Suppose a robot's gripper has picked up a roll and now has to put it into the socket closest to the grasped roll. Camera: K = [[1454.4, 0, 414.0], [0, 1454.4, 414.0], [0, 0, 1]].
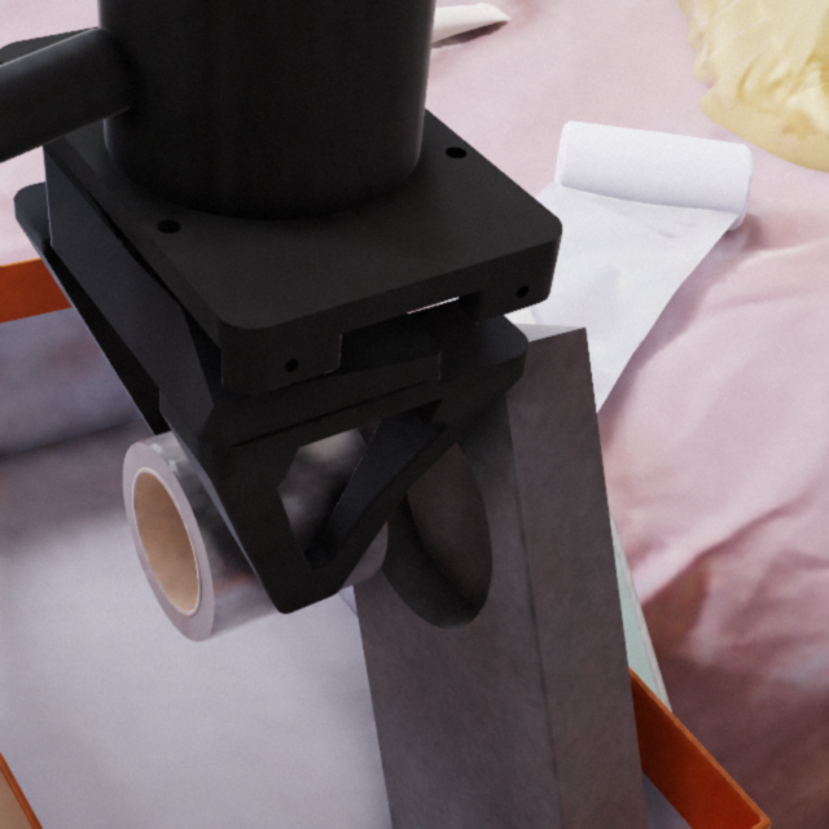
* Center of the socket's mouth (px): (419, 514)
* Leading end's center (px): (336, 484)
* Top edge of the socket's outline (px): (384, 399)
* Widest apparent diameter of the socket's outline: 239 px
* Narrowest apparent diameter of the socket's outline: 121 px
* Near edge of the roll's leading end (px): (378, 470)
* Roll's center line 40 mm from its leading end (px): (177, 538)
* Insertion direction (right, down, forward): [0.82, -0.23, 0.52]
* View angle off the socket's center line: 60°
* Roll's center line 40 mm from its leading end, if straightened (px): (178, 531)
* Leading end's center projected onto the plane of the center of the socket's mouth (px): (347, 481)
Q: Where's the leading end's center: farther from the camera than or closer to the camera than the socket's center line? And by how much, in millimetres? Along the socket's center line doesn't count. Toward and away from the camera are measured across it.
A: Farther, 27.1 mm
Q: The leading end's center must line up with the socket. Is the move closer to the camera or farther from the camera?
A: Closer
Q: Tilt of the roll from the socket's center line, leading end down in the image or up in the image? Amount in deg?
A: Up, 2°
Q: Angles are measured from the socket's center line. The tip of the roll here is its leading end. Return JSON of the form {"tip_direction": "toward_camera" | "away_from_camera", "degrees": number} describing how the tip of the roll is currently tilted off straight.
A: {"tip_direction": "toward_camera", "degrees": 2}
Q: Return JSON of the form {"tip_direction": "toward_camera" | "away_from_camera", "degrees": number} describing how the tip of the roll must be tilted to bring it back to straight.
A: {"tip_direction": "away_from_camera", "degrees": 2}
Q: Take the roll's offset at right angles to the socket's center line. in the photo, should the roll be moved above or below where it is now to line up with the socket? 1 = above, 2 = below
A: 2
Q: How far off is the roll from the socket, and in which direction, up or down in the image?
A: 11.7 mm up
